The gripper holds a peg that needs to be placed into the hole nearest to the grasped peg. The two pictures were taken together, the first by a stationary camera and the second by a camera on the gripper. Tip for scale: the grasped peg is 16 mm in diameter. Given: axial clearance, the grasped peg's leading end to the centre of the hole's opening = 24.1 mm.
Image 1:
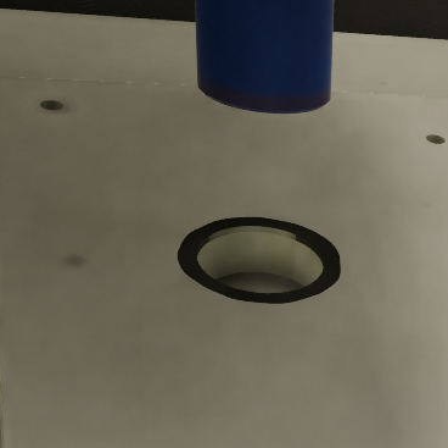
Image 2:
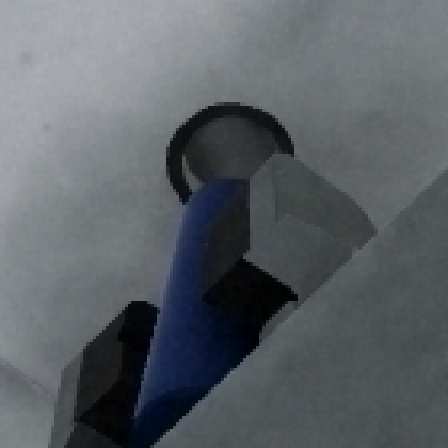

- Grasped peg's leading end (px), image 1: [265, 93]
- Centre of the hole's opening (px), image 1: [261, 258]
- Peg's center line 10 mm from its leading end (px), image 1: [265, 9]
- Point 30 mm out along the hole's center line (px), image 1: [267, 47]
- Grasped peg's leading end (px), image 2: [234, 224]
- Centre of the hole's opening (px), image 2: [232, 164]
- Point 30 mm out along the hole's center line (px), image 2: [233, 240]
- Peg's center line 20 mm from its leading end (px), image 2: [222, 300]
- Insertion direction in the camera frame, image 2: [0.01, -0.23, 0.97]
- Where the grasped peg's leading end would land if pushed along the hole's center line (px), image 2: [233, 164]
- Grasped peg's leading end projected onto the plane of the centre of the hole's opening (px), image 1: [260, 258]
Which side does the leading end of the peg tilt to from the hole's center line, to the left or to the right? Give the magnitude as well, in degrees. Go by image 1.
1.6 deg right
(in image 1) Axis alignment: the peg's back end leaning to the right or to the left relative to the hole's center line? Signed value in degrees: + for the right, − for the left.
-1.6
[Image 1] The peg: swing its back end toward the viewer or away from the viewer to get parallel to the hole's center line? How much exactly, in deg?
7.7 deg toward
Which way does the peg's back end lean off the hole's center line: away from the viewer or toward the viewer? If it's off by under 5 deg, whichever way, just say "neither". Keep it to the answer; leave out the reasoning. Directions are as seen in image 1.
Away
